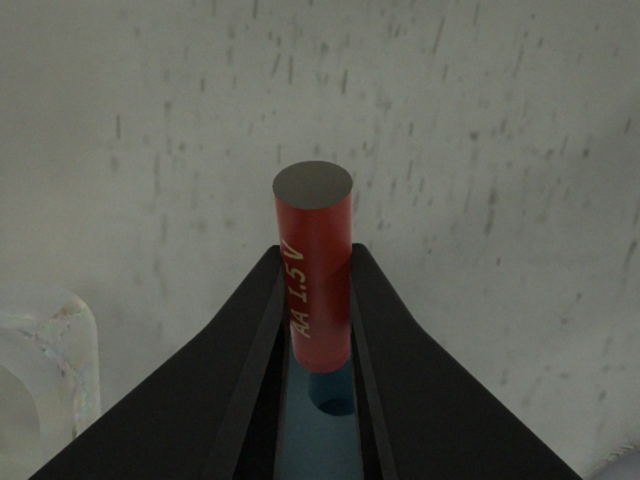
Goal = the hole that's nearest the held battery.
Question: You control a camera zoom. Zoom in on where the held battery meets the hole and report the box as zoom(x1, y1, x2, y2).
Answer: zoom(190, 120, 550, 480)
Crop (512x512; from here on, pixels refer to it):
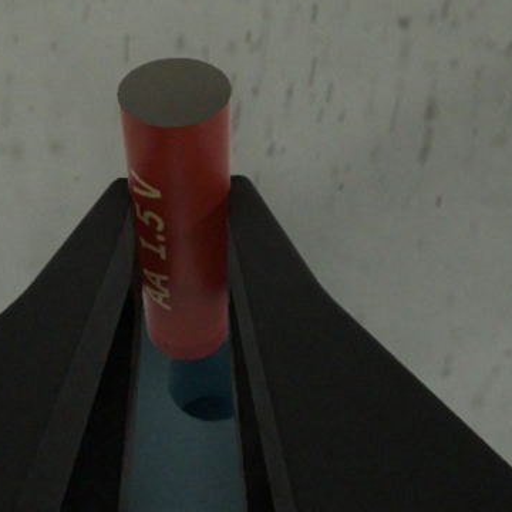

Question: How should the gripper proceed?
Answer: Move the held battery 4.0 mm right and 3.3 mm farther from the camera. Then push it straight in.

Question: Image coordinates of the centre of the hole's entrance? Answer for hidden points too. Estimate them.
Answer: (211, 378)

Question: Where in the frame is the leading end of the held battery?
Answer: (188, 328)

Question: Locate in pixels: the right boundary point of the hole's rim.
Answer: (257, 377)

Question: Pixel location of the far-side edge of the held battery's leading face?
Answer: (187, 294)

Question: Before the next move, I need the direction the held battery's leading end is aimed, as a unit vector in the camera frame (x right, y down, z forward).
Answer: [0.04, 0.73, 0.69]

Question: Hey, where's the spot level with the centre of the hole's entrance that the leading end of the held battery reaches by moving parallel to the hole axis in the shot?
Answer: (191, 394)
